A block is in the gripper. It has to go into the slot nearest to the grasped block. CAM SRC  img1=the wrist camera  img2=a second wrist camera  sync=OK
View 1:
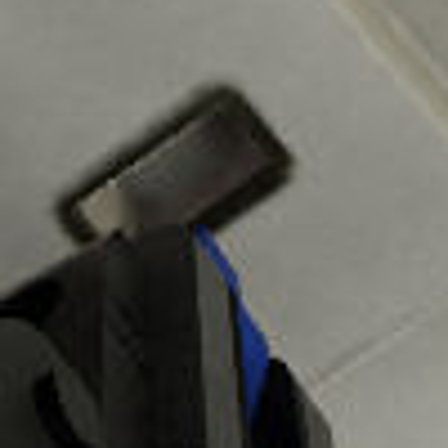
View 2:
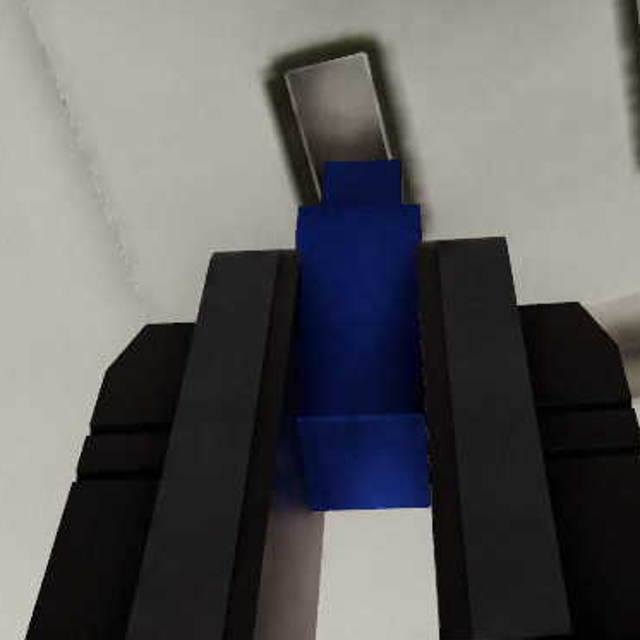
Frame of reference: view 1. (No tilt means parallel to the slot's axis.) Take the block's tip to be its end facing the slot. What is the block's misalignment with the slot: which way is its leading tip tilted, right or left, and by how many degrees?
Left, 11 degrees

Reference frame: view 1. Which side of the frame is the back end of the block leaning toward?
Right

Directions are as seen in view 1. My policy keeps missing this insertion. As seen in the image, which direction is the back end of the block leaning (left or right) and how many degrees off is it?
Right, 11 degrees

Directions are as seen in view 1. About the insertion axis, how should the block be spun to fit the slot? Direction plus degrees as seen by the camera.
CCW 8°

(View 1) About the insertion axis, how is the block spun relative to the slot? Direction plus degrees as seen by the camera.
CW 8°

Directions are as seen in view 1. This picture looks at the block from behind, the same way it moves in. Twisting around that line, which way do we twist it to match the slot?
Counterclockwise.
